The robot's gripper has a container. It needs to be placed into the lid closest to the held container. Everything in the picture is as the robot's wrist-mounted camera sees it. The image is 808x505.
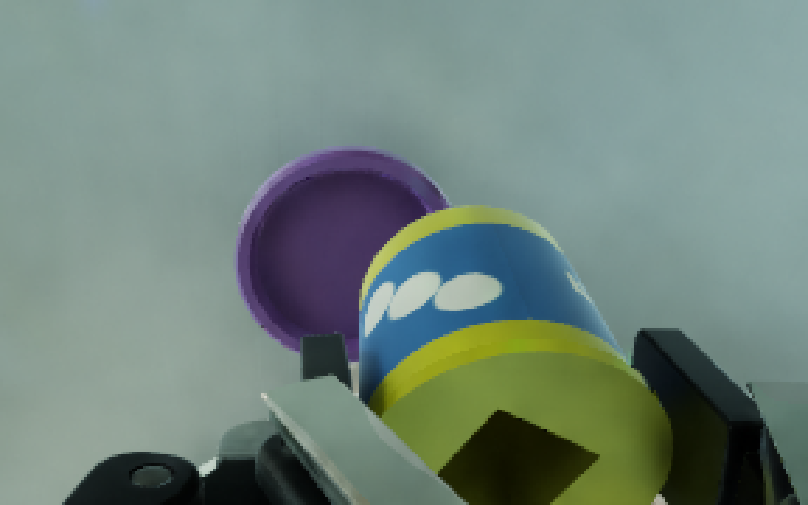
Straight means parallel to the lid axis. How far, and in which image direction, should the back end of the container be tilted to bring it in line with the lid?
2° to the left
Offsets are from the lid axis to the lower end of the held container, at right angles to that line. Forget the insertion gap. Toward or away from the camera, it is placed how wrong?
Too much toward the camera
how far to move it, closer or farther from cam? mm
farther, 5.7 mm
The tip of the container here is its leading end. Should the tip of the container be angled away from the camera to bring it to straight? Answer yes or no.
yes
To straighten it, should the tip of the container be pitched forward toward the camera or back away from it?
The tip should be pitched back away from the camera.
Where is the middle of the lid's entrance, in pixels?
(347, 263)
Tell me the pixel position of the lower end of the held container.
(461, 291)
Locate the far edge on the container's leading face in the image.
(466, 369)
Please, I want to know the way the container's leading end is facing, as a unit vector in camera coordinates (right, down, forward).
[-0.01, -0.62, 0.78]
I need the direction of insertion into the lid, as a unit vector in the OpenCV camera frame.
[0.06, -0.44, 0.90]
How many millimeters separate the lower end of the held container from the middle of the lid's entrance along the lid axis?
37.6 mm
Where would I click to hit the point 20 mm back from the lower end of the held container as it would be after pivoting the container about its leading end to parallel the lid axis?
(473, 335)
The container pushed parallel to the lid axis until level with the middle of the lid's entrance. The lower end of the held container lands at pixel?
(445, 226)
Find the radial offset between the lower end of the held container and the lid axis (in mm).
23.1 mm
